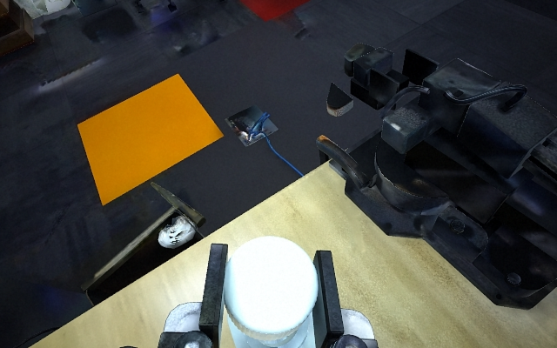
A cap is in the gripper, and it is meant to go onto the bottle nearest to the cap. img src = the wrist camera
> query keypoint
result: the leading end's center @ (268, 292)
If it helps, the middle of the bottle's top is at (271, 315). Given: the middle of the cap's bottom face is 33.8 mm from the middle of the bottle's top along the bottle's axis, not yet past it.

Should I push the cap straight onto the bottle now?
No. Swing the cap's tail end 14° to the left and 2° toward the top of the picture, pivoting on its leading end. Move the cap 4.9 mm to the left and 2.8 mm toward the bottom of the picture. Then slide it straight on.
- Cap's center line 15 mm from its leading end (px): (270, 284)
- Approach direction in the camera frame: [0.17, 0.56, 0.81]
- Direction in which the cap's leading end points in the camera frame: [-0.08, 0.53, 0.84]
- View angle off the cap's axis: 13°
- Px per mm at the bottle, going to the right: 1.8
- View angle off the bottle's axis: 16°
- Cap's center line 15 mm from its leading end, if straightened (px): (261, 282)
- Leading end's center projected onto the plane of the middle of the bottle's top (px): (280, 309)
